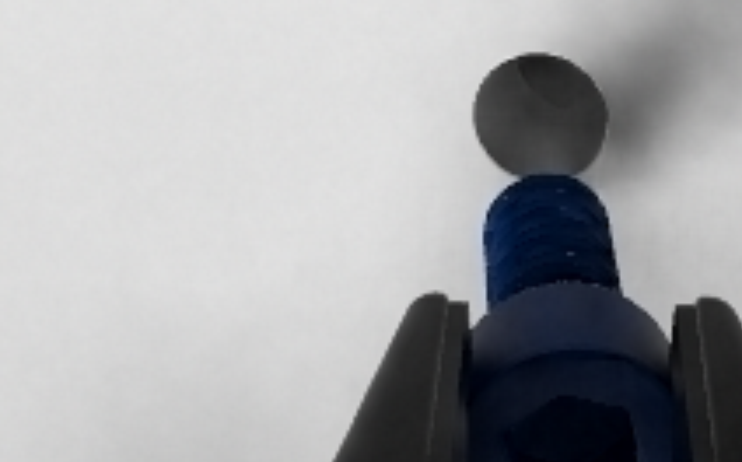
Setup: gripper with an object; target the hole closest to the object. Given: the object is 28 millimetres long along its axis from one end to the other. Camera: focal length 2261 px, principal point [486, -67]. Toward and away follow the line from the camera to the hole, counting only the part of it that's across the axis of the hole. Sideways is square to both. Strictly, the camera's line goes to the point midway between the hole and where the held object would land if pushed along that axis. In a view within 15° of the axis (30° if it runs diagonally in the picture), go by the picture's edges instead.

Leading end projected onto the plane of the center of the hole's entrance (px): [562, 191]
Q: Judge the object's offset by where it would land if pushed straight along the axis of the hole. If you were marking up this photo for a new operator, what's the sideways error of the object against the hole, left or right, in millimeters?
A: Right, 3.5 mm
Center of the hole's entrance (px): [540, 119]
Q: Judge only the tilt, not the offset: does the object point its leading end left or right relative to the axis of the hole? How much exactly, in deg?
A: Left, 13 deg
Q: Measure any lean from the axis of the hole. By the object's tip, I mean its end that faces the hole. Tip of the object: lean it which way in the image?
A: Right
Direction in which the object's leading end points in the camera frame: [-0.03, -0.31, 0.95]
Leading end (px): [545, 227]
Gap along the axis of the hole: 6.1 mm
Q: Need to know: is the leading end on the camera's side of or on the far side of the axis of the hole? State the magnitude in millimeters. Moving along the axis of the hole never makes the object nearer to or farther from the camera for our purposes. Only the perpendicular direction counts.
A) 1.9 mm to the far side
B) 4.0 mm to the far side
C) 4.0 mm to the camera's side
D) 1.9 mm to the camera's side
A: B
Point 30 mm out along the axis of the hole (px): [437, 309]
